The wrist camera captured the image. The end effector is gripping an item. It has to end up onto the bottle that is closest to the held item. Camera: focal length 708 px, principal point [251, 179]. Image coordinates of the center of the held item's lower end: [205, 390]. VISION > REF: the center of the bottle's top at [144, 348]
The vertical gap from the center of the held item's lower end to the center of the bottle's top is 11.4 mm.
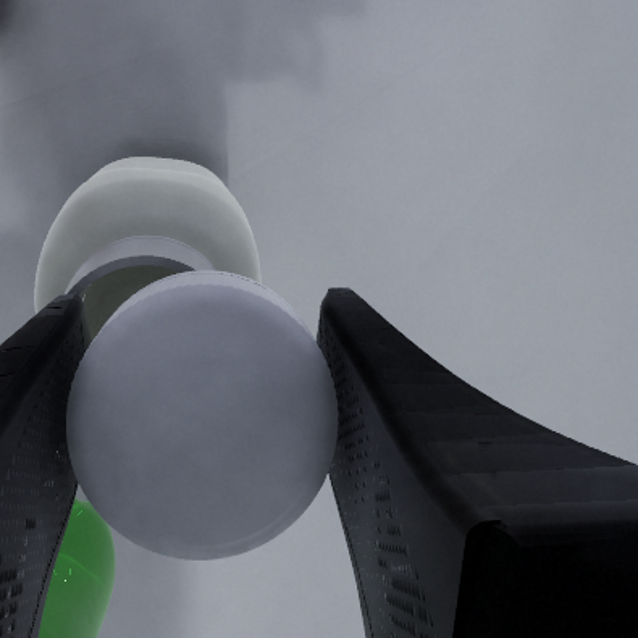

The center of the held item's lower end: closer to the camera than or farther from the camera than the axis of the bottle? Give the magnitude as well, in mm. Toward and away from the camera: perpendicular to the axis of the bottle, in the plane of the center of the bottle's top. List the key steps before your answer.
Leading end at [205, 390], bottle at [144, 348]
Gap along the axis ≈ 11.4 mm
Pushed straight on, it lands at [202, 365]
Its miss has a component of 20.3 px farther from the camera
Scale that way ≈ 5.49 px/mm
Offset = 20.3 / 5.49 = 3.7 mm
Answer: farther, 3.7 mm
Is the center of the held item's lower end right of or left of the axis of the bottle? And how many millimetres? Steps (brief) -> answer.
Leading end at [205, 390], bottle at [144, 348]
Gap along the axis ≈ 11.4 mm
Pushed straight on, it lands at [202, 365]
Its miss has a component of 57.4 px right
Scale that way ≈ 5.67 px/mm
Offset = 57.4 / 5.67 = 10.1 mm
Answer: right, 10.1 mm
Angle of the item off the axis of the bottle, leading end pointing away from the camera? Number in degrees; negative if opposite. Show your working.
If it were straight, the item would be seen about 22° from end-on
It's seen about 15° from end-on
Its back end leans 22 - 15 = 7° closer to the camera, so its leading end points farther from the camera
Answer: 7
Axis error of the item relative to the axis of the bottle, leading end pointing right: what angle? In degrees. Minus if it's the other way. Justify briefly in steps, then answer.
Leading end at [205, 390]
10 mm back along its center line: [204, 408]
If it were straight, that would be at [208, 415]
The difference has a component of 4.5 px left
At about 6.75 px/mm, that's 4.5 / 6.75 = 0.7 mm
Its back end leans asin(0.7 / 10) = 4° that way, so its leading end points right
Answer: 4
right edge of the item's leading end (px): [324, 385]
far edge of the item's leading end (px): [207, 511]
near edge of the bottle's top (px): [141, 254]
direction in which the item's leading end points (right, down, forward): [-0.05, 0.03, 1.00]
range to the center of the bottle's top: 13.0 cm
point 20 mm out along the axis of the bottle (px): [139, 392]
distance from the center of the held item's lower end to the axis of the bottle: 10.8 mm
